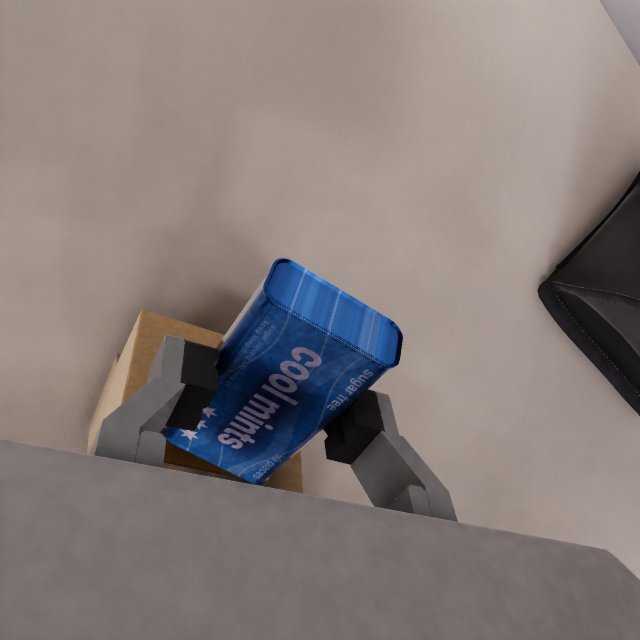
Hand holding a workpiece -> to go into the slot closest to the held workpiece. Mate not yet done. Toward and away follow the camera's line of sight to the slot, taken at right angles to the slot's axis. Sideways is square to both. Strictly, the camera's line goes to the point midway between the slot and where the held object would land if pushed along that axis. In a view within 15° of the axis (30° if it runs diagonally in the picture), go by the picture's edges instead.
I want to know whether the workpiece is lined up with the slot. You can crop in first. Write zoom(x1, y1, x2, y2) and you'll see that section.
zoom(80, 190, 410, 520)
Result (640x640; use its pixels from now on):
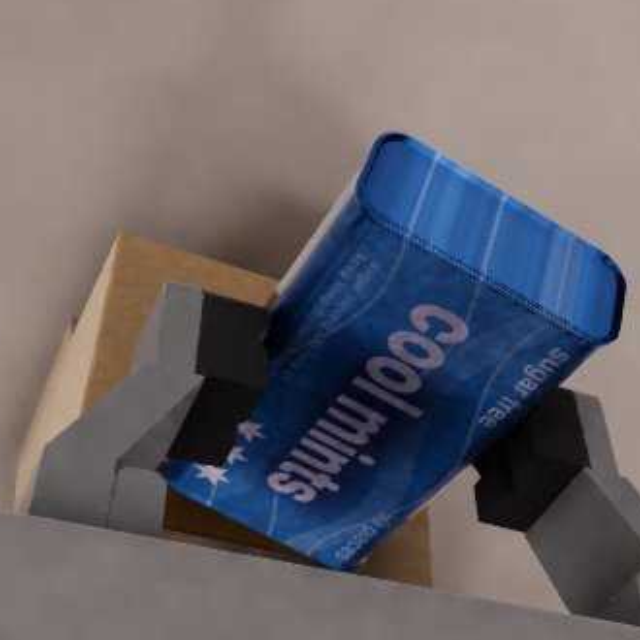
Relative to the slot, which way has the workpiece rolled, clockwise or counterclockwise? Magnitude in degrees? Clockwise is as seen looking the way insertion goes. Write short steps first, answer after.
Across its leading end, its midline runs from (170, 440) to (370, 540)
Matched to the slot, that would run from (162, 465) to (374, 515)
So it's rolled about 15° clockwise
Answer: clockwise, 15°
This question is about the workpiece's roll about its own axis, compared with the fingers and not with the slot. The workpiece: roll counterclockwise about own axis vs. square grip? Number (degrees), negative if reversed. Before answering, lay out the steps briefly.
Across its leading end, its midline runs from (170, 440) to (370, 540)
Square in the fingers, that would run from (162, 466) to (374, 514)
So it's rolled about 15° clockwise
Answer: -15
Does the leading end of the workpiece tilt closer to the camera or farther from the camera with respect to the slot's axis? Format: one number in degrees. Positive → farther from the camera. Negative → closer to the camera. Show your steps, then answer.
If it were straight, the workpiece would be seen about 39° from end-on
It's seen about 34° from end-on
Its tail end leans 39 - 34 = 5° closer to the camera, so its leading end points farther from the camera
Answer: 5
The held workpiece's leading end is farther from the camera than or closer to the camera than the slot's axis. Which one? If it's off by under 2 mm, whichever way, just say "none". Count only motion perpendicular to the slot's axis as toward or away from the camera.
farther
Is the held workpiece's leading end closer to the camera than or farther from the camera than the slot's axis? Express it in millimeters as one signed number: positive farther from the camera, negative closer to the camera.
2.7
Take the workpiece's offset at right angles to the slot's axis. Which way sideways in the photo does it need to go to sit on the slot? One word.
left
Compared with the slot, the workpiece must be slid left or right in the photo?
Left
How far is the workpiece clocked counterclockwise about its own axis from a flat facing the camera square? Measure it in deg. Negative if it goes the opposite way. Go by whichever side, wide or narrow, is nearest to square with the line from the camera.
17
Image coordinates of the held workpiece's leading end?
(272, 491)
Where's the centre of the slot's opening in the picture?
(247, 499)
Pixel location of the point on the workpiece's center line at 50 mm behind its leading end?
(401, 346)
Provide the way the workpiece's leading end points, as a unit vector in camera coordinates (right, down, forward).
[-0.50, 0.57, 0.65]
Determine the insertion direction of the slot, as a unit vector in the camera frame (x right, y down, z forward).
[-0.48, 0.66, 0.58]
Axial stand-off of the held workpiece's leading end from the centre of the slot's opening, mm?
2.3 mm
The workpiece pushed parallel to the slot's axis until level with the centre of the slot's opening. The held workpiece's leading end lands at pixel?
(267, 498)
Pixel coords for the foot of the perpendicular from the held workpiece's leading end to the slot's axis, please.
(252, 492)
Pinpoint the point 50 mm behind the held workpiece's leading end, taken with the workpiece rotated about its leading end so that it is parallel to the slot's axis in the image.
(399, 315)
